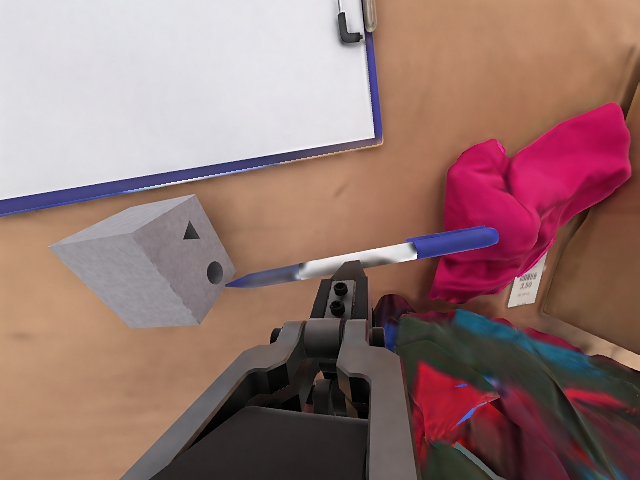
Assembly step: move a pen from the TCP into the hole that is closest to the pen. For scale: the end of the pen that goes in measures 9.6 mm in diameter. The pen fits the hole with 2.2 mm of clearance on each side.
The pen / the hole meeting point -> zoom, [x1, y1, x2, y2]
[170, 230, 270, 330]
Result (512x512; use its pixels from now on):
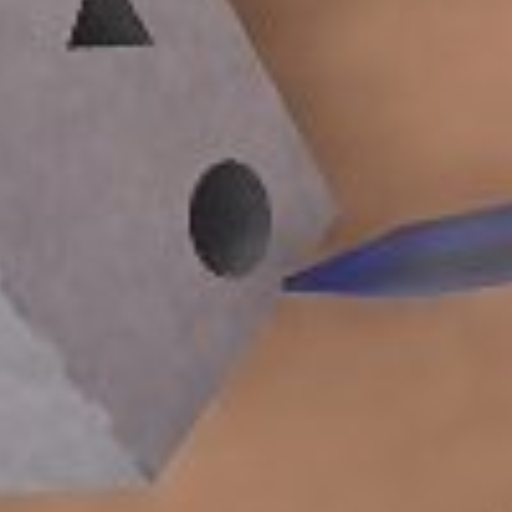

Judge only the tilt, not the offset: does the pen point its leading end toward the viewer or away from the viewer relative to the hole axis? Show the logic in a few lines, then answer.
If it were straight, the pen would be seen about 53° from end-on
It's seen about 61° from end-on
Its rear end leans 61 - 53 = 8° away from the viewer, so its leading end points toward the viewer
So: Toward

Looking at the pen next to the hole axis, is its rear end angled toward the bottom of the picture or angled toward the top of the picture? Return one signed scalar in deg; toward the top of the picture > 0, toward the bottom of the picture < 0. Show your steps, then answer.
Leading end at (284, 285)
20 mm back along its center line: (443, 255)
If it were straight, that would be at (434, 271)
The difference has a component of 14.2 px toward the top of the picture
At about 8.63 px/mm, that's 14.2 / 8.63 = 1.6 mm
Its rear end leans asin(1.6 / 20) = 5° that way, so its leading end points toward the bottom of the picture
So: 5
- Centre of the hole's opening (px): (232, 219)
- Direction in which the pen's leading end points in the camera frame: [-0.98, 0.19, 0.08]
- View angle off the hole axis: 51 degrees
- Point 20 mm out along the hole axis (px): (380, 203)

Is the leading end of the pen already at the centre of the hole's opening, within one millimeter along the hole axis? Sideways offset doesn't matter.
No
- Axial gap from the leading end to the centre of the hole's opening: 5.1 mm
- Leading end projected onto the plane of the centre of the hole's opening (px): (247, 288)
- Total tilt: 9 degrees
